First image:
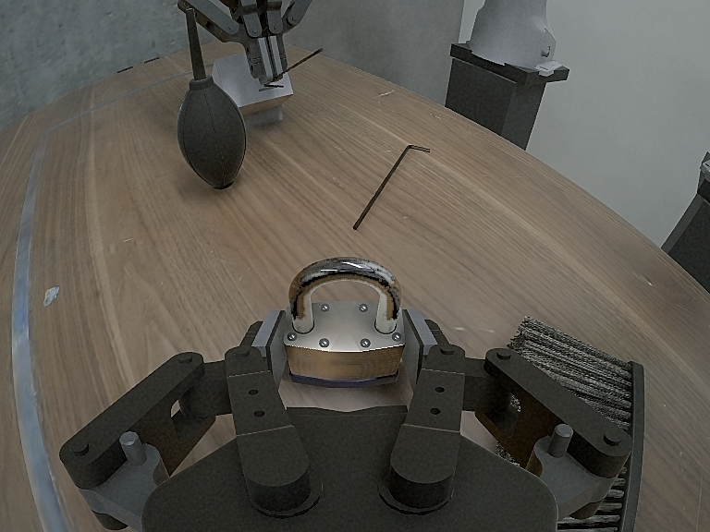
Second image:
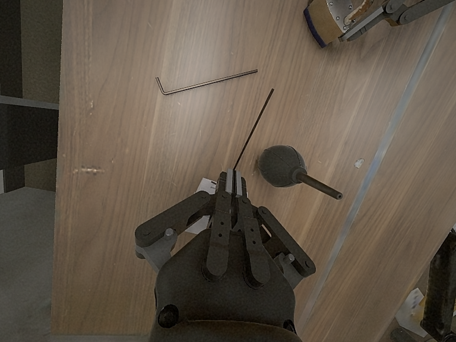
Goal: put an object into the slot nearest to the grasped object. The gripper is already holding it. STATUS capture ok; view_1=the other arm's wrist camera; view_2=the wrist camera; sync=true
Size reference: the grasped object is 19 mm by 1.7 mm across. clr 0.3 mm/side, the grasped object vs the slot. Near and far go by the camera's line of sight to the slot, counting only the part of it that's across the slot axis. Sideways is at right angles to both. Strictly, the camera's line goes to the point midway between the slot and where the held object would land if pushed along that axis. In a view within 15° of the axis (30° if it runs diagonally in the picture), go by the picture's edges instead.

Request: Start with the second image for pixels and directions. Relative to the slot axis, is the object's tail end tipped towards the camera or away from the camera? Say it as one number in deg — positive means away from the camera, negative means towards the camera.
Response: 4

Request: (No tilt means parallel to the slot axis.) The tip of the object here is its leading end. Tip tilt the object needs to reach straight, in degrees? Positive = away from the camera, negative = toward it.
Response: +4°

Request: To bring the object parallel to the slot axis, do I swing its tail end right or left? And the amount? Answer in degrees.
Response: Right, 6 degrees

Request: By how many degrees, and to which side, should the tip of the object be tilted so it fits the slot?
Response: 6° to the left

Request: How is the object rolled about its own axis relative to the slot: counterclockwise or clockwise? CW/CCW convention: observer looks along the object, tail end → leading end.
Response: Clockwise

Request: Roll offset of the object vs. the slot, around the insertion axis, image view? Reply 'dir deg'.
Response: cw 15

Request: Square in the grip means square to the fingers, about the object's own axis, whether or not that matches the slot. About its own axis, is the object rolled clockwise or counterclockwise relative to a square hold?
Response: Clockwise
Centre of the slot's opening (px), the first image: [268, 88]
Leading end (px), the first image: [273, 86]
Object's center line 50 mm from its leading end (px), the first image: [293, 74]
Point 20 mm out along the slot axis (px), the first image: [273, 82]
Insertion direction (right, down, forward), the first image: [-0.43, -0.20, 0.88]
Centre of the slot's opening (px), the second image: [218, 189]
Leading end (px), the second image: [217, 185]
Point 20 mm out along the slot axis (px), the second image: [224, 179]
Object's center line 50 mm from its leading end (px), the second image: [232, 153]
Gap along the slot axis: 6 mm
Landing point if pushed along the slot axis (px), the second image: [216, 188]
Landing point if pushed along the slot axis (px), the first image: [271, 88]

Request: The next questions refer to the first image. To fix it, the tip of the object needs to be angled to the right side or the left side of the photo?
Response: It needs to be angled to the right side.

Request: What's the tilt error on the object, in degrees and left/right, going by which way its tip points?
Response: 6° left
